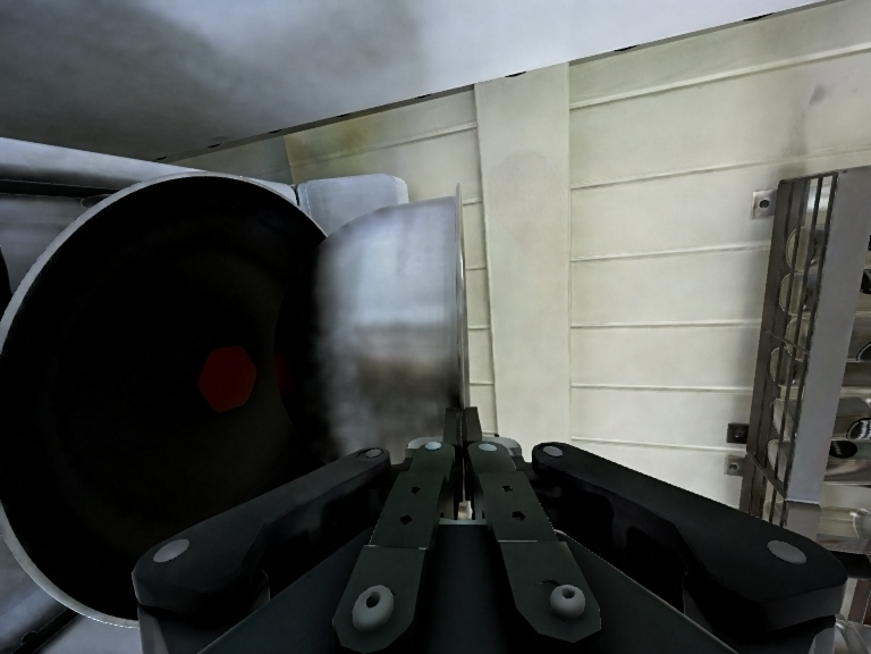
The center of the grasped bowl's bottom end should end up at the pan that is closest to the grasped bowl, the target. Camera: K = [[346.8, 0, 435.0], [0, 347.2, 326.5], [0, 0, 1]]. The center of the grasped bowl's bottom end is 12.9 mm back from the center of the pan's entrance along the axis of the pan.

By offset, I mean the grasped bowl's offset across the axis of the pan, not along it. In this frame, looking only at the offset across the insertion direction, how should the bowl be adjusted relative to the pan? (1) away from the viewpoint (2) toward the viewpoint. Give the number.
2
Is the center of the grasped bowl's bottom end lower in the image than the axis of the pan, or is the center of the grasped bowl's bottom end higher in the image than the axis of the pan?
Higher
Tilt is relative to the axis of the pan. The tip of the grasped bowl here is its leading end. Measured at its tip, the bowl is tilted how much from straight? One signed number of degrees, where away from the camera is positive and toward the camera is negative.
-12°
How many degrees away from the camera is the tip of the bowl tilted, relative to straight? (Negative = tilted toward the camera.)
-12°
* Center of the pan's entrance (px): [276, 378]
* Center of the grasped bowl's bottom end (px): [313, 350]
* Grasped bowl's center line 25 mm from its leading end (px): [345, 349]
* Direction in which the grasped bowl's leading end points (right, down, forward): [-0.99, 0.03, 0.10]
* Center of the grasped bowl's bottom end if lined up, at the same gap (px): [291, 378]
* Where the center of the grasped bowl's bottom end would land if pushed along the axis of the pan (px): [298, 350]
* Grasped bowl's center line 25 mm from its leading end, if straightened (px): [342, 349]
